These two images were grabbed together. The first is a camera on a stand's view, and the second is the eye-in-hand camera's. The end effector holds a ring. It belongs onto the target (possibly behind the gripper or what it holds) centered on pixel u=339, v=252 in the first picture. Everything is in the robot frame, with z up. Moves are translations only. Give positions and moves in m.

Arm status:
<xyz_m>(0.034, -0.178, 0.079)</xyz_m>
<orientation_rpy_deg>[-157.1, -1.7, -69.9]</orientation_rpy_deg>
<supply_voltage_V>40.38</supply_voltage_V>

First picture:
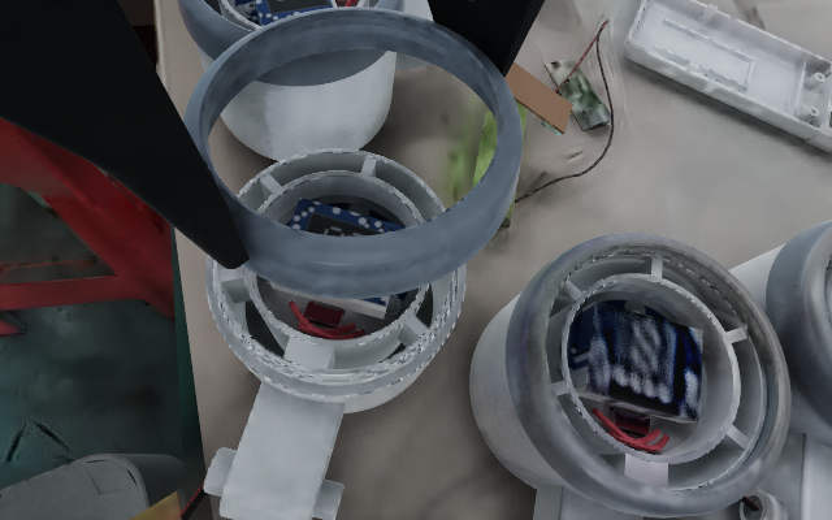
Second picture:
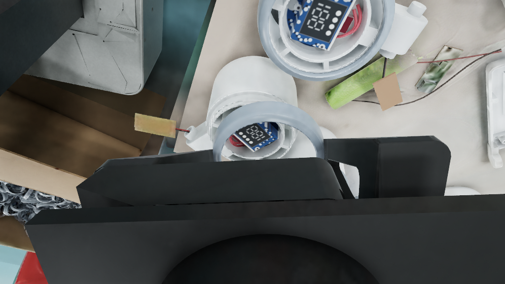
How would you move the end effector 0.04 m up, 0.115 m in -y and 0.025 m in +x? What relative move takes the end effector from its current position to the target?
(0.025, -0.115, 0.040)
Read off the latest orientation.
[-157.1, -1.7, -69.9]
